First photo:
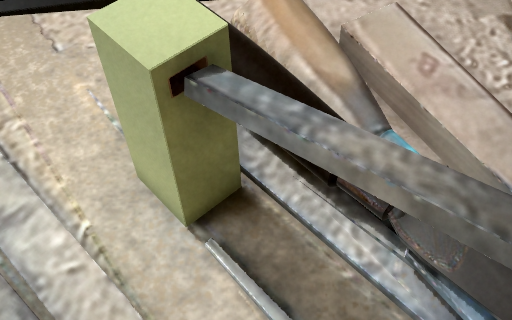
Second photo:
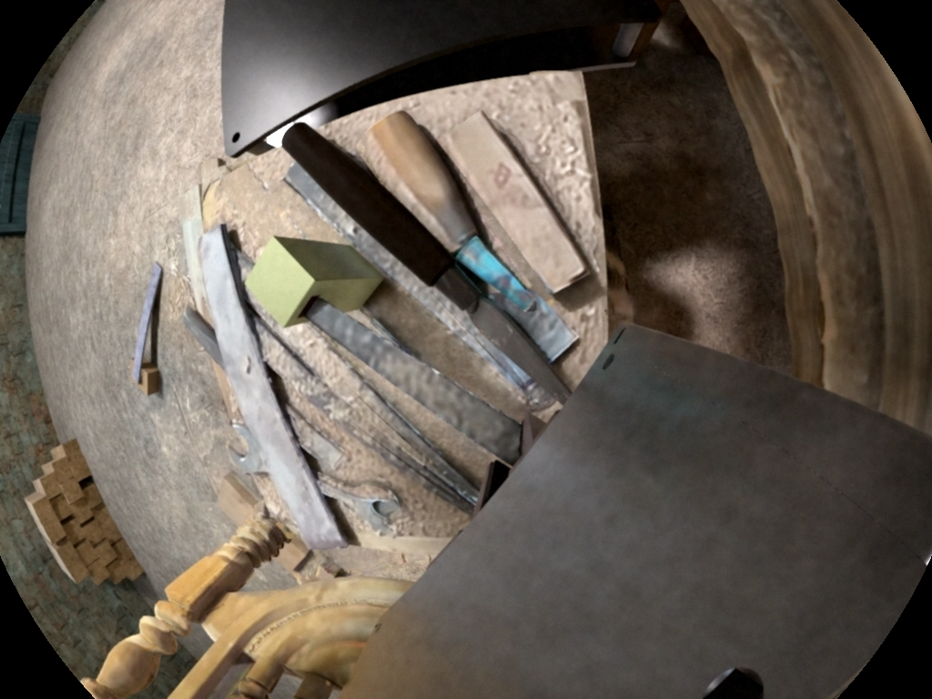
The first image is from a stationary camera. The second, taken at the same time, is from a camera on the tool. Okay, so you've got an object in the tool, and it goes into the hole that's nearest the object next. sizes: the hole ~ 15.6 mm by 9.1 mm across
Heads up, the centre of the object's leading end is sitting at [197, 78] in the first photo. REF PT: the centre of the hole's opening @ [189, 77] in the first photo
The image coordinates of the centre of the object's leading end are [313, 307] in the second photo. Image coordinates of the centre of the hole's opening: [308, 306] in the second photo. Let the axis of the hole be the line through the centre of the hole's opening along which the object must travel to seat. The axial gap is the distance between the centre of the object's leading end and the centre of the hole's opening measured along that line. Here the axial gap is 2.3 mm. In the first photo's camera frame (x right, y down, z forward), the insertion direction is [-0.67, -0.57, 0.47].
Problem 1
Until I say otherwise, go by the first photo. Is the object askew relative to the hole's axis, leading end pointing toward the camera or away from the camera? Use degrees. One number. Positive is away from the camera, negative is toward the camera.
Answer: -4
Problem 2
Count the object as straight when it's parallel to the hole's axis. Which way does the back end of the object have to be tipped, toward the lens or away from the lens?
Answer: Toward the lens
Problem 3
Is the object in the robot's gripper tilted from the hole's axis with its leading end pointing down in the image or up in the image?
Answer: down
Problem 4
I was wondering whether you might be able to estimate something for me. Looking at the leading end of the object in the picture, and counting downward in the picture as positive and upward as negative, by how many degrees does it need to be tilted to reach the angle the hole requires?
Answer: -11°
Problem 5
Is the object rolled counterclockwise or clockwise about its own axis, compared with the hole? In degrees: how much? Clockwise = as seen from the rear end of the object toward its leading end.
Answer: clockwise, 14°
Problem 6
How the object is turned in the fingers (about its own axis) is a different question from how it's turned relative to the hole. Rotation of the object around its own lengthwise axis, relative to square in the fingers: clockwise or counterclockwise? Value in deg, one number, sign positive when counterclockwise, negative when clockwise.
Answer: -12
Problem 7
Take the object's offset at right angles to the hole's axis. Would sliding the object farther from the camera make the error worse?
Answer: Yes
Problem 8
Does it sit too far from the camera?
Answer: Yes.
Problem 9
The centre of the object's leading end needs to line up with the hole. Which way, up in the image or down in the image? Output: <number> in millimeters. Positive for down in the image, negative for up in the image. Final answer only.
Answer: 1.3
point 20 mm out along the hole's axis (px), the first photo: [226, 107]
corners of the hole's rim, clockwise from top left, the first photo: [169, 78], [205, 56], [207, 75], [172, 97]
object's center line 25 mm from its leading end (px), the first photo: [255, 107]
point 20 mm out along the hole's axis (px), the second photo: [332, 331]
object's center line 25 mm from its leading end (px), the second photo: [347, 331]
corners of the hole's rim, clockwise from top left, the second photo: [311, 296], [320, 295], [306, 316], [297, 318]
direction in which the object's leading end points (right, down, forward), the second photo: [-0.84, -0.54, 0.05]
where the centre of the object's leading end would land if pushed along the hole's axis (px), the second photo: [310, 304]
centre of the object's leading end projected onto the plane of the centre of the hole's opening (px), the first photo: [192, 75]
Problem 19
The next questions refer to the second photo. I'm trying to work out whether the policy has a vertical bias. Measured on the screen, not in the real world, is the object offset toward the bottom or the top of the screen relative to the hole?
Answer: Top
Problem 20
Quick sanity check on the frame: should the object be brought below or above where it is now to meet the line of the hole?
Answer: Below
